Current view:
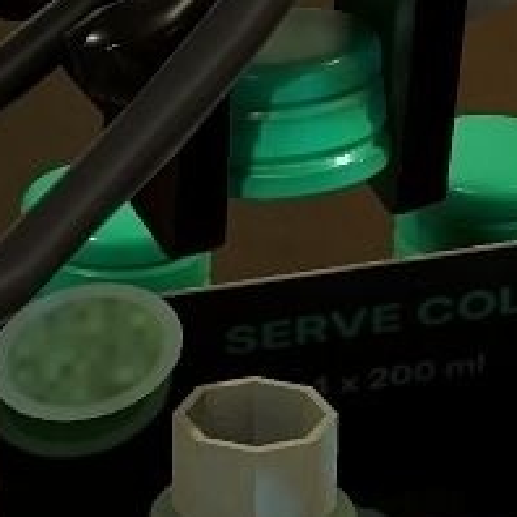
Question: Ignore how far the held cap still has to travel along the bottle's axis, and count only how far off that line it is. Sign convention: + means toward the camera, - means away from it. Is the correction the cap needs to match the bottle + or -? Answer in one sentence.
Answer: The correction is -.
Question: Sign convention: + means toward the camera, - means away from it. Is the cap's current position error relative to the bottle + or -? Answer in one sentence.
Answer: The error is +.
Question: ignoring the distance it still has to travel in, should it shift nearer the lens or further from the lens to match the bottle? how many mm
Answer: further from the lens, 3.0 mm
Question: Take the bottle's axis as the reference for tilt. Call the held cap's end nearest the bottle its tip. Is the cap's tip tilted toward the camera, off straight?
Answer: Yes.
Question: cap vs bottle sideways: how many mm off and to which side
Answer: 3.4 mm, right
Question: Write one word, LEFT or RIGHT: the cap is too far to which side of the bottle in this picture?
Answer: RIGHT
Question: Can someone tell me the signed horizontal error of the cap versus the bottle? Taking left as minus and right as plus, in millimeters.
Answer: +3.4 mm
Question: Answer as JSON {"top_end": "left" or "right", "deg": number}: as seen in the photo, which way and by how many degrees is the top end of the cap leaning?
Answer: {"top_end": "left", "deg": 6}
